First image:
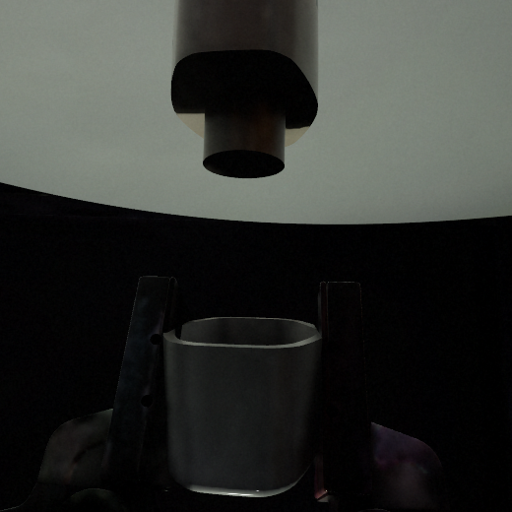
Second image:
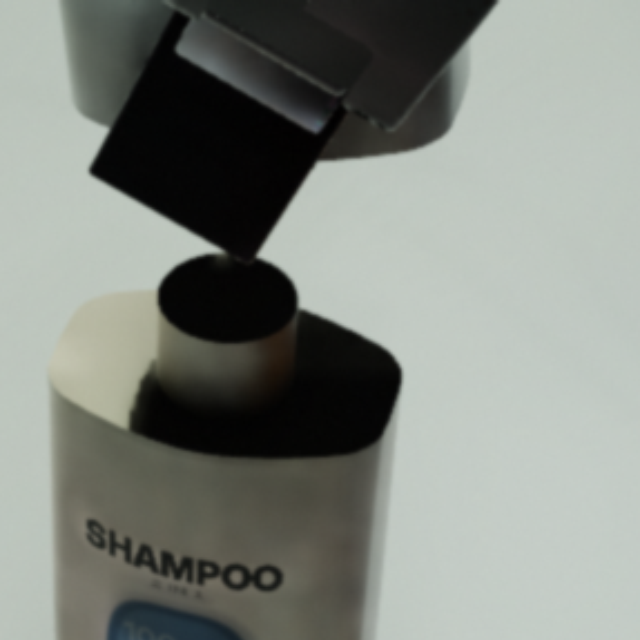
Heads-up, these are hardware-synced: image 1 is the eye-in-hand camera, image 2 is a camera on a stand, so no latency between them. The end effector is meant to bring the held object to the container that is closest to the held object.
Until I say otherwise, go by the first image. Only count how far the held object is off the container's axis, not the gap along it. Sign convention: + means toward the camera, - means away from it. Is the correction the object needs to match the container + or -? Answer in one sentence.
The correction is -.

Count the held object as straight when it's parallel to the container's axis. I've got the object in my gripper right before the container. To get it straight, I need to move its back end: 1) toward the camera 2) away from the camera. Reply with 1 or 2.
1

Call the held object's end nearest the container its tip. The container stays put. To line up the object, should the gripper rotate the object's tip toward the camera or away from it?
Rotate the tip 6° away from the camera.

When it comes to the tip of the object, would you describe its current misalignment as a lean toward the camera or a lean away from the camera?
Toward

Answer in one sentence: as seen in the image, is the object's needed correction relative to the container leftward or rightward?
Its needed correction is leftward.
